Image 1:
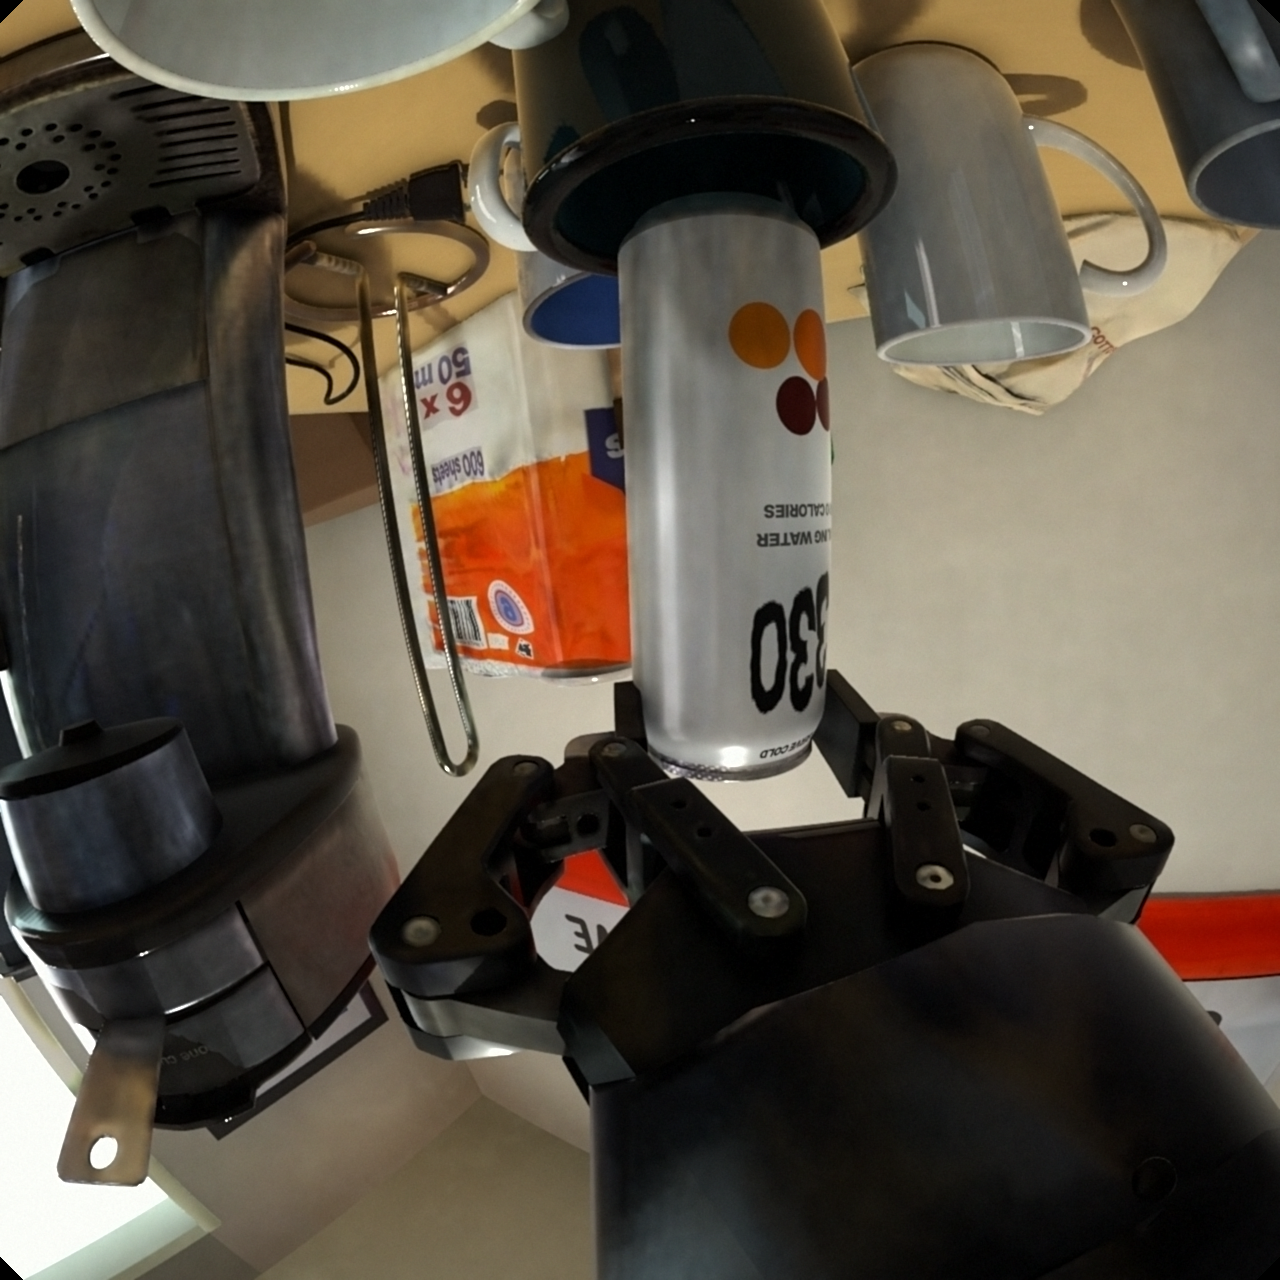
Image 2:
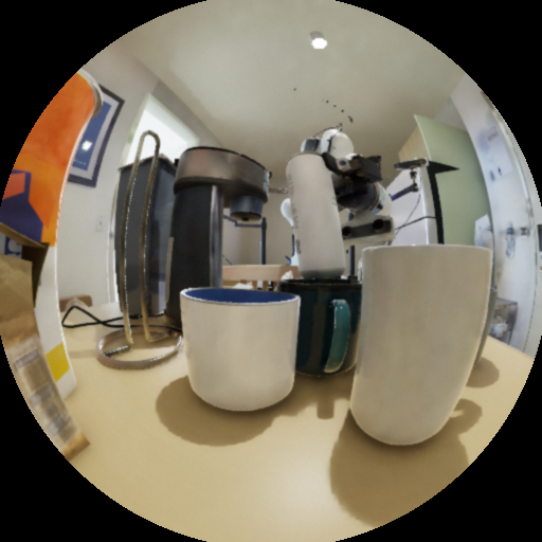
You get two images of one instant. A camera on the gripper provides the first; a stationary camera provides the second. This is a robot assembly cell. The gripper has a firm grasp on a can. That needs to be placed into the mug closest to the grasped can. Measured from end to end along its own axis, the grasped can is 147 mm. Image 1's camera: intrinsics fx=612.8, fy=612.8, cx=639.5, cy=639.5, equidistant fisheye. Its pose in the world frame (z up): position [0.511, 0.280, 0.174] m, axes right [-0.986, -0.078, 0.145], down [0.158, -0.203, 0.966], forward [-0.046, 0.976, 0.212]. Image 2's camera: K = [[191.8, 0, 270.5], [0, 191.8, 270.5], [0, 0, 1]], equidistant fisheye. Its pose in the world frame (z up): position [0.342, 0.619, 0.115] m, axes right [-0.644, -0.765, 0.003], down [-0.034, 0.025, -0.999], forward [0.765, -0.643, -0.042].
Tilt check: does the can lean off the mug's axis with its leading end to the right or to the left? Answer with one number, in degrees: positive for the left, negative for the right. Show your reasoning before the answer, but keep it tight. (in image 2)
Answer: Leading end at (323, 277)
50 mm back along its center line: (318, 233)
If it were straight, that would be at (323, 233)
The difference has a component of 4.0 px to the left
At about 0.86 px/mm, that's 4.0 / 0.86 = 4.7 mm
Its back end leans asin(4.7 / 50) = 5° that way, so its leading end points to the right
Final answer: -5
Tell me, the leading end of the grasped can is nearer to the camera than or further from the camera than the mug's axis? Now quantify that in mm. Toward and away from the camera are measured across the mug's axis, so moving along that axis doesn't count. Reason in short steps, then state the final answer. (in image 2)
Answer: Image 2: leading end at (323, 277), mug at (322, 281)
Image 1: leading end at (717, 227), mug at (711, 214)
Let g be the gap along the axis, d the offset away from image 2's camera, and s the offset to the right in image 2
s ≈ 0.7 mm
In image 2 it looks 4.5 mm out along the axis: 1.0 g + 0.09 d = 4.5
In image 1 it looks 4.0 mm out along the axis: 0.9 g - 0.42 d - 0.14 s = 4.0
Solving: g = 4.5 mm, d = -0.1 mm
Final answer: nearer, 0.1 mm
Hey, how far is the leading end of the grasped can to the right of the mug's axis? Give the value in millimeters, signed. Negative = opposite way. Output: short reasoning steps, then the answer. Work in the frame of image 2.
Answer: Leading end at (323, 277), mug at (322, 281)
Gap along the axis ≈ 4.6 mm
Pushed straight in, it lands at (322, 281)
Its miss has a component of 0.6 px to the right
Scale that way ≈ 0.87 px/mm
Offset = 0.6 / 0.87 = 0.7 mm
Final answer: +0.7
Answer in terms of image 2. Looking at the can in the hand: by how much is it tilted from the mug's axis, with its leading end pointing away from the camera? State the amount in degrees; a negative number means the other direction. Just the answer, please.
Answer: -2
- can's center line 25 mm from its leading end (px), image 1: (723, 308)
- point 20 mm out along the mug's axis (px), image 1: (724, 276)
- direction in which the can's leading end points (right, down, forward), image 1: [-0.05, -0.97, -0.23]
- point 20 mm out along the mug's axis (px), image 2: (322, 263)
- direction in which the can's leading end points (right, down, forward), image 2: [0.08, 1.00, -0.02]
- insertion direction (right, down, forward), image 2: [0.00, 1.00, 0.04]
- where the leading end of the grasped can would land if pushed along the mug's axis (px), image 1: (714, 213)
